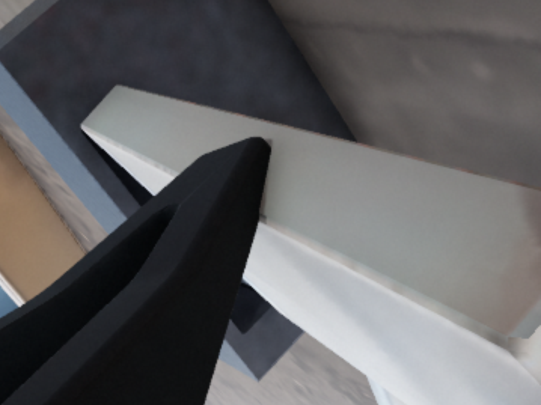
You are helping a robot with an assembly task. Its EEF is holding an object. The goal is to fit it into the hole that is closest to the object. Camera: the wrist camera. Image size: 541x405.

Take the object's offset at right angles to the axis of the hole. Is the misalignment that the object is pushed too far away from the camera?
No

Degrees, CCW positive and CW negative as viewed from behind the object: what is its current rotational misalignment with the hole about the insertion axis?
8°

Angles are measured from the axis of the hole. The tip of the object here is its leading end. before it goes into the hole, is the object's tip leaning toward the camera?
no

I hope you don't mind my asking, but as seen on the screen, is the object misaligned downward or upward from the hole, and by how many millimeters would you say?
Upward, 6 mm

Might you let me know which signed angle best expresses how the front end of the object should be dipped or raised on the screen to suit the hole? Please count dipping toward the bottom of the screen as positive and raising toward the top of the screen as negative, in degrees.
+6°
